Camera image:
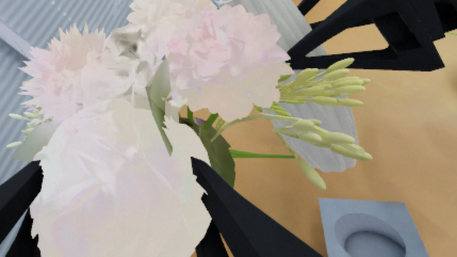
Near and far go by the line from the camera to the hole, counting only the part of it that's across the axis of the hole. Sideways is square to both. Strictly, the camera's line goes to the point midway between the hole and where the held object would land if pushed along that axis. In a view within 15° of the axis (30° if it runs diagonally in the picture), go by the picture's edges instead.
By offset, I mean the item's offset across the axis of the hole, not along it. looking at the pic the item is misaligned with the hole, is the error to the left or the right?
to the right
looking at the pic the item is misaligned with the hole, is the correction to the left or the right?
to the left
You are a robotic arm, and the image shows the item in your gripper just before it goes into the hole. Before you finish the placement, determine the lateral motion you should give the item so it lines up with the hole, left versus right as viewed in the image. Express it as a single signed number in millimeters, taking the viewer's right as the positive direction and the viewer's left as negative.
-6.6 mm
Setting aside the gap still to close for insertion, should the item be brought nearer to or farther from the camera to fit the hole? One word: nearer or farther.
farther
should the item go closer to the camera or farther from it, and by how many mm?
farther from the camera, 3.1 mm
